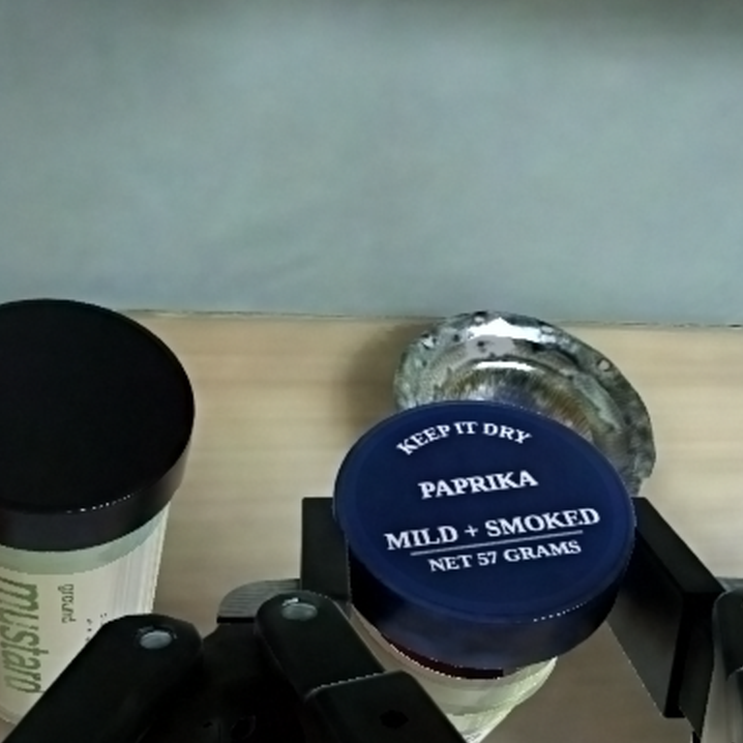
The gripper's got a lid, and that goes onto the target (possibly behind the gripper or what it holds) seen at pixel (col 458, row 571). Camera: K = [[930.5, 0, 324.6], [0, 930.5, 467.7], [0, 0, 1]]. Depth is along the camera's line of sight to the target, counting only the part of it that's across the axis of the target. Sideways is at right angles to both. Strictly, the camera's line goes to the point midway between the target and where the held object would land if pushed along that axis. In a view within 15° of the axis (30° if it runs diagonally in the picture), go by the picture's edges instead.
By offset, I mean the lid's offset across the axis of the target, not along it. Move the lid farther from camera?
No
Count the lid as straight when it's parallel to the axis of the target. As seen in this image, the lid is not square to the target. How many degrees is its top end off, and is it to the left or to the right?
14 degrees, to the left
